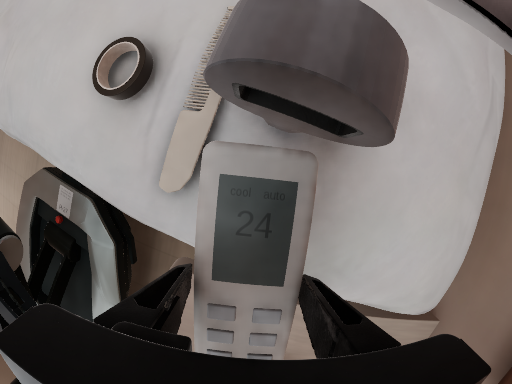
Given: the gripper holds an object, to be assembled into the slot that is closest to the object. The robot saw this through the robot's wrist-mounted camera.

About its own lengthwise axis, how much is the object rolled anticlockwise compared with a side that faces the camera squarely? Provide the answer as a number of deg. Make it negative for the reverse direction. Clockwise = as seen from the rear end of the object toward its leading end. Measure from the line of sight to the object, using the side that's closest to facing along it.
-2
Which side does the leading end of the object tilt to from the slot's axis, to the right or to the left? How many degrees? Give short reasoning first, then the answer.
Leading end at (261, 147)
50 mm back along its center line: (250, 252)
If it were straight, that would be at (228, 245)
The difference has a component of 23.2 px to the right
At about 2.07 px/mm, that's 23.2 / 2.07 = 11.2 mm
Its rear end leans asin(11.2 / 50) = 13° that way, so its leading end points to the left
Answer: Left, 13°
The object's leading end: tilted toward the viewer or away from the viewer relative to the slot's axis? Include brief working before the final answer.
If it were straight, the object would be seen about 86° from end-on
It's seen about 83° from end-on
Its rear end leans 86 - 83 = 3° toward the viewer, so its leading end points away from the viewer
Answer: Away
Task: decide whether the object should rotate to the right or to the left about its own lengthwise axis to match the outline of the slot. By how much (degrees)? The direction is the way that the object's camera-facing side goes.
Right, 1°
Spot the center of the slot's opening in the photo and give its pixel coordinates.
(296, 111)
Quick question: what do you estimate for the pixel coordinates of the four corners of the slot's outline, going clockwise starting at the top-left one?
(238, 83), (360, 131), (339, 136), (240, 98)
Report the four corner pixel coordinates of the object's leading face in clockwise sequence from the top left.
(207, 139), (317, 151), (306, 155), (214, 144)
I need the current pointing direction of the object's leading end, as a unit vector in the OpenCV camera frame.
[0.11, -0.99, -0.07]
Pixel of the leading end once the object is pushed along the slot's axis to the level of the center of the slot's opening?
(276, 104)
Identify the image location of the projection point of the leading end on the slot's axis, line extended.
(282, 154)
